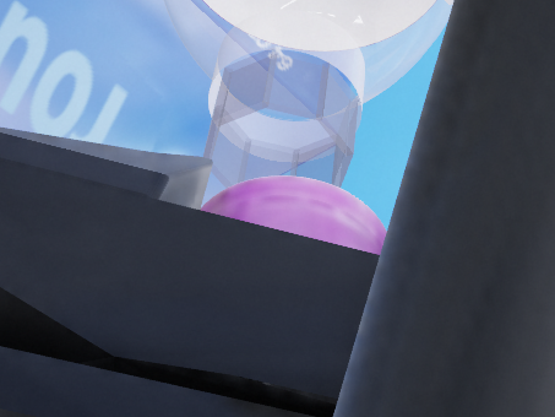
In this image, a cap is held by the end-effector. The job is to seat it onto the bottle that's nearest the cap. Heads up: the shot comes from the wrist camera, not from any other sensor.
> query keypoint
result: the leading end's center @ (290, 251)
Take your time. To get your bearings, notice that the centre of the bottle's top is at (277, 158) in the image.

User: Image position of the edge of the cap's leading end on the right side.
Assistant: (390, 264)
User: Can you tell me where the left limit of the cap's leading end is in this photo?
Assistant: (187, 238)
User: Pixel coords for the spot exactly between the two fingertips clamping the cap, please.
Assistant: (296, 224)
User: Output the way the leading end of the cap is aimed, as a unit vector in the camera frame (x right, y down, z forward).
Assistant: [0.00, -0.60, 0.80]
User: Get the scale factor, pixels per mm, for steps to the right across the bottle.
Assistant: 6.2
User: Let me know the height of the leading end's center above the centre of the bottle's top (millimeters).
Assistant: 20.7 mm
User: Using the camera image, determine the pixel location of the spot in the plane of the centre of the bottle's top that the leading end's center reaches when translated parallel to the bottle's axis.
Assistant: (303, 152)
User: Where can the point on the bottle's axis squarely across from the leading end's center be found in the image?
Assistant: (261, 257)
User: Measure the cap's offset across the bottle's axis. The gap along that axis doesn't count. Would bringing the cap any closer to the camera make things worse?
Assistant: Yes
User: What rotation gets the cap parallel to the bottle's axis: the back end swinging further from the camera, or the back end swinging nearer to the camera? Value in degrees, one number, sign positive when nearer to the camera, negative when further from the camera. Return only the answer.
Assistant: -4.8
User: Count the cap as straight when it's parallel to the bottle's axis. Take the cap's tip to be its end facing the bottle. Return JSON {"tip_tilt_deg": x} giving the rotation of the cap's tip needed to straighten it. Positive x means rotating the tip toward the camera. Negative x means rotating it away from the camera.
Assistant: {"tip_tilt_deg": 4.8}
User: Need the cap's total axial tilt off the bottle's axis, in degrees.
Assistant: 4.8°
